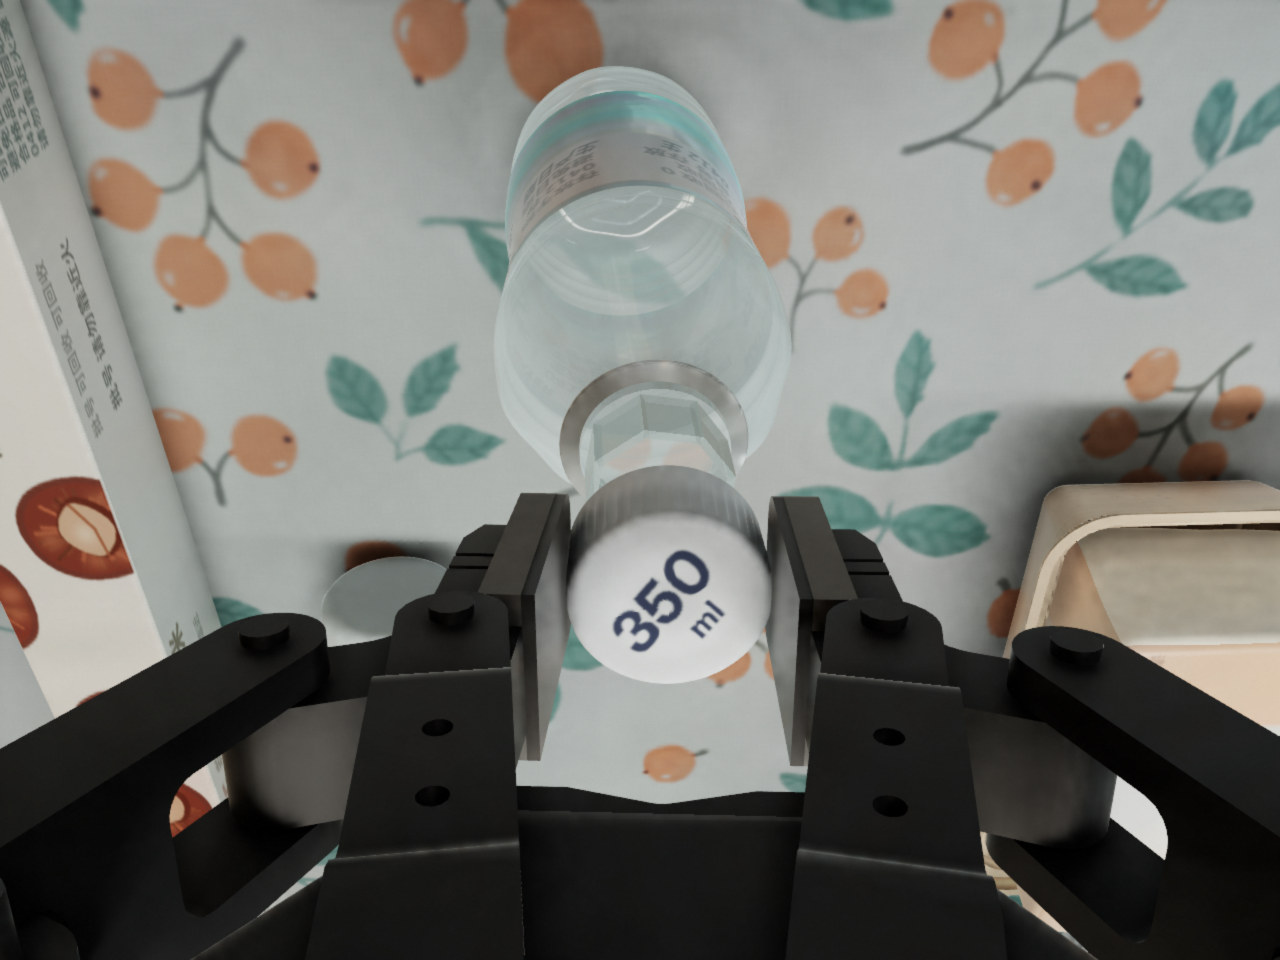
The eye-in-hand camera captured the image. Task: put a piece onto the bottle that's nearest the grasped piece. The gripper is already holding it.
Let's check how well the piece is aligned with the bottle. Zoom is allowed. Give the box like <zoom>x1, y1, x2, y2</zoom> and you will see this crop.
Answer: <zoom>480, 330, 830, 680</zoom>
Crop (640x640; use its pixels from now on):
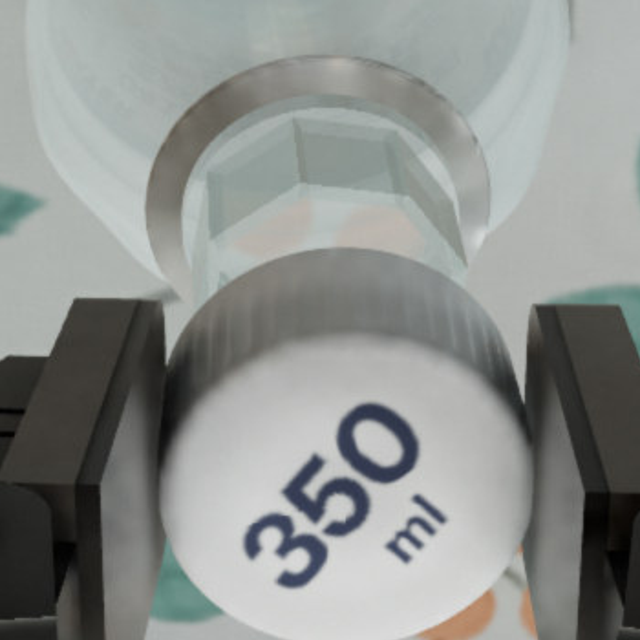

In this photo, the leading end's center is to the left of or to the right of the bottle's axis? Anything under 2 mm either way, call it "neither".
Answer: neither

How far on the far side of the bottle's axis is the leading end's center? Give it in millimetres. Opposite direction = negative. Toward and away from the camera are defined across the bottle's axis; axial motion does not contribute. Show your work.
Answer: Leading end at (338, 404), bottle at (329, 299)
Gap along the axis ≈ 11.5 mm
Pushed straight on, it lands at (328, 324)
Its miss has a component of 24.3 px further from the camera
Scale that way ≈ 9.26 px/mm
Offset = 24.3 / 9.26 = 2.6 mm
Final answer: 2.6

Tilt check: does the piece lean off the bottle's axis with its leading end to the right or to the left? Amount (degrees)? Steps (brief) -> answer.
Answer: Leading end at (338, 404)
10 mm back along its center line: (345, 469)
If it were straight, that would be at (348, 482)
The difference has a component of 1.4 px to the left
At about 12.65 px/mm, that's 1.4 / 12.65 = 0.1 mm
Its rear end leans asin(0.1 / 10) = 1° that way, so its leading end points to the right
Final answer: 1° right

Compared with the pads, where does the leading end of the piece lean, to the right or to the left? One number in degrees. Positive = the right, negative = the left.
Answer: -4

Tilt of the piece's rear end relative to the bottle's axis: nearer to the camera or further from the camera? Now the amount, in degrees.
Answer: 7° nearer
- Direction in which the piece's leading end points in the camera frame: [-0.03, -0.46, 0.89]
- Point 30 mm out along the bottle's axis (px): (358, 529)
